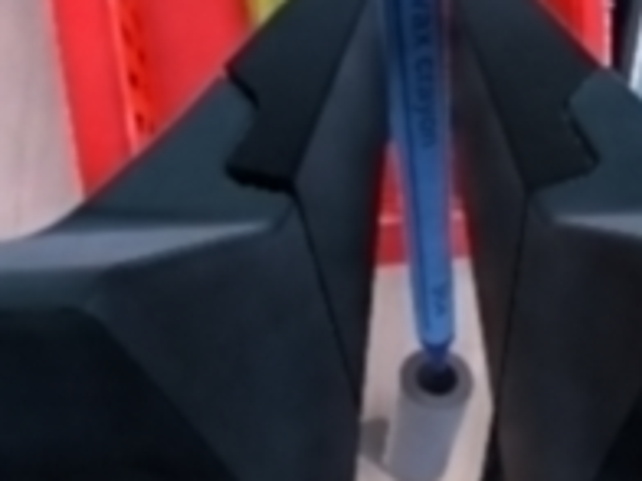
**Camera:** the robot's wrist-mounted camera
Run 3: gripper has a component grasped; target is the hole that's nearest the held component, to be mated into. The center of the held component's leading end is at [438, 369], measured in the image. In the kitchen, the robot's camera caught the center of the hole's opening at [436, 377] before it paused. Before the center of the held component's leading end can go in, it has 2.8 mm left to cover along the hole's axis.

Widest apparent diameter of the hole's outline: 44 px
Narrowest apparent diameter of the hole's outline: 36 px
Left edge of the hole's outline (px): [415, 372]
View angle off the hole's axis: 35°
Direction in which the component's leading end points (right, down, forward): [0.07, 0.59, 0.80]
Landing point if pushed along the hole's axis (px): [437, 376]
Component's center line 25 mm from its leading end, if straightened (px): [458, 291]
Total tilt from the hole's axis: 11°
